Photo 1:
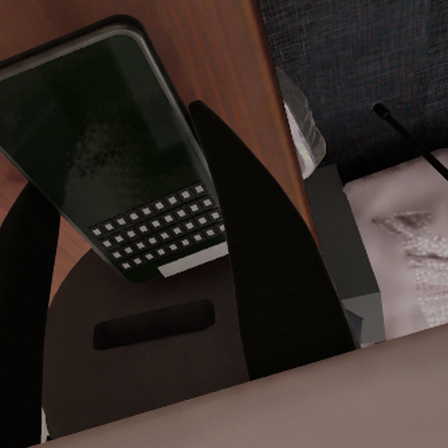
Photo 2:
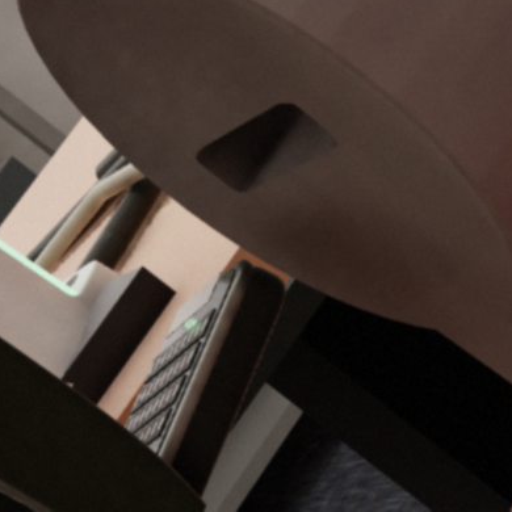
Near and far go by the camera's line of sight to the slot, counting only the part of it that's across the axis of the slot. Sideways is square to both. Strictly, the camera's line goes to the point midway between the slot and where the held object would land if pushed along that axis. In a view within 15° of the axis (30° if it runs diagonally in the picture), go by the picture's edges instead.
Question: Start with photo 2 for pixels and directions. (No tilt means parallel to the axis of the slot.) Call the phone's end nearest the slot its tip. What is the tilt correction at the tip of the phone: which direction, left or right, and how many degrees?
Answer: Right, 11°
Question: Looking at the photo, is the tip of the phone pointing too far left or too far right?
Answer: It's pointing too far left.
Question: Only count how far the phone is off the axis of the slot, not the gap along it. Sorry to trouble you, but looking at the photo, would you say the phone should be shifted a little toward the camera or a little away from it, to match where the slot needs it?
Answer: toward
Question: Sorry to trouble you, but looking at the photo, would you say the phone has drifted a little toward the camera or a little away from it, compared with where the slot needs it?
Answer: away
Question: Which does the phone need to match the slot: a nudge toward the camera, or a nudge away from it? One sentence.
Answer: It needs a nudge toward the camera.
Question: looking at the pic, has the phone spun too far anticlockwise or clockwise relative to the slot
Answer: anticlockwise
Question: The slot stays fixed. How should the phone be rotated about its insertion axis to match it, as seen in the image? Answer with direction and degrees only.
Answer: clockwise 6 degrees
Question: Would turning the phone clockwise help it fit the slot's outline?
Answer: Yes.
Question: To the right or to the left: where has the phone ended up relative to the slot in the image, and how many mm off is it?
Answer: To the right, 11 mm
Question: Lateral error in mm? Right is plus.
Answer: 11 mm
